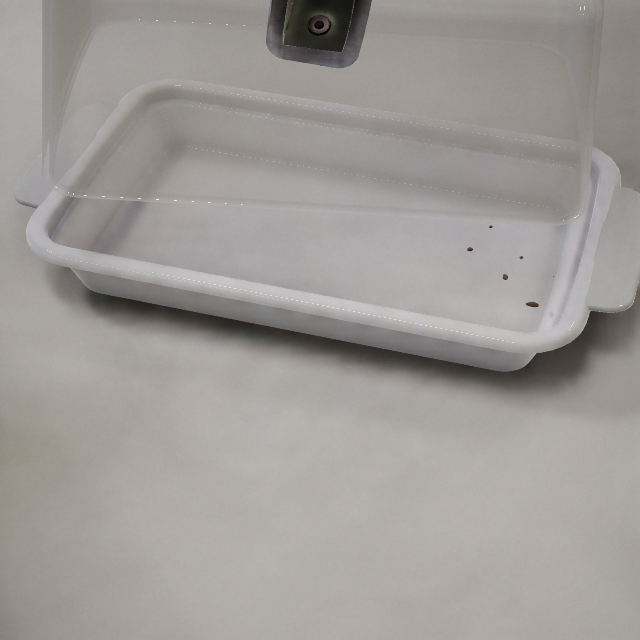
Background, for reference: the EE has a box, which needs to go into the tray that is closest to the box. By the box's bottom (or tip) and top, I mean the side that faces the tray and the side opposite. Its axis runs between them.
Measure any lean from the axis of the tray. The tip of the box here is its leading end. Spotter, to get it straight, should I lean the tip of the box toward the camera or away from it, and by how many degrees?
Toward the camera, 4°
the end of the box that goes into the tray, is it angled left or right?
left
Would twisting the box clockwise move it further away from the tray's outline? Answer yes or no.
No
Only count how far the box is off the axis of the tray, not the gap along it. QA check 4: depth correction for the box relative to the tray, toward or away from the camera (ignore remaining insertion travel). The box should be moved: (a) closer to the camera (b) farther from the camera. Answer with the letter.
a
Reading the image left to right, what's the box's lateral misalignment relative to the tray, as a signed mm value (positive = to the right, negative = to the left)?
-3.0 mm
